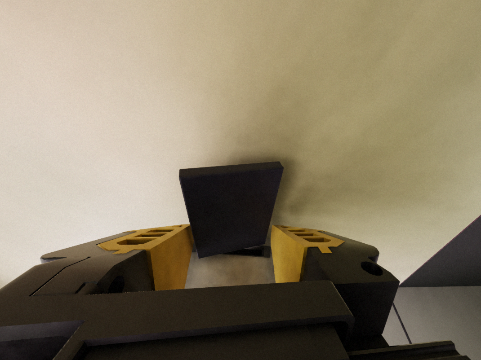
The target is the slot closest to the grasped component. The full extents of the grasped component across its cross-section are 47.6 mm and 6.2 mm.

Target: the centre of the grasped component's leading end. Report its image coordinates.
x=232, y=247
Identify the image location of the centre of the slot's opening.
x=231, y=248
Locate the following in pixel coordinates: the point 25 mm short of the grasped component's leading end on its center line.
x=233, y=227
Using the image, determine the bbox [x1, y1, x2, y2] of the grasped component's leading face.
[197, 237, 265, 259]
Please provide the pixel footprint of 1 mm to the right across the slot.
1.4
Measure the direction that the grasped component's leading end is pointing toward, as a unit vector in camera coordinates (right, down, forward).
[-0.12, 0.75, 0.66]
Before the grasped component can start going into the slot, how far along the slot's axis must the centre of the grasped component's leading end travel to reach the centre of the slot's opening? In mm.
Hard to tell when looking along the axis: about 0 to 7 mm. A look from the side would help.
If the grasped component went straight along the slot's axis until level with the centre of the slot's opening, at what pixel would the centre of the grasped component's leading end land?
x=232, y=248
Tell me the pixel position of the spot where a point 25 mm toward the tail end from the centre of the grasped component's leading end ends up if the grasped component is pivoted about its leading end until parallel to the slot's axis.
x=232, y=237
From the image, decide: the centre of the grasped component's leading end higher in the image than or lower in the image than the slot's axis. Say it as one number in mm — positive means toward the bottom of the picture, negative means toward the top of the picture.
-0.3
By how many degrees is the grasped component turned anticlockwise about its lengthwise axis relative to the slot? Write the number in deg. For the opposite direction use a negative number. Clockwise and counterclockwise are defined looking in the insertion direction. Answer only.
+18
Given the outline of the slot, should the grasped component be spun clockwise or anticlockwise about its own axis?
Clockwise
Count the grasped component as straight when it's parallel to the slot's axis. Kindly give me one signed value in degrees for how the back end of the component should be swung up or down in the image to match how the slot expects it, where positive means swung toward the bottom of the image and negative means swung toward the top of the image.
+16°
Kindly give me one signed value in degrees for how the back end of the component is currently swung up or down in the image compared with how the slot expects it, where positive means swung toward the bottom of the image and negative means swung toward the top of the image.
-16°
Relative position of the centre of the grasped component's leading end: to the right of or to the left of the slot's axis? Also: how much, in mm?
1.0 mm right
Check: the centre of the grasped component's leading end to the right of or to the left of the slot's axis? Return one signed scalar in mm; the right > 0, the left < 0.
+1.0
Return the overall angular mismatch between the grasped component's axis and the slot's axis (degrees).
16
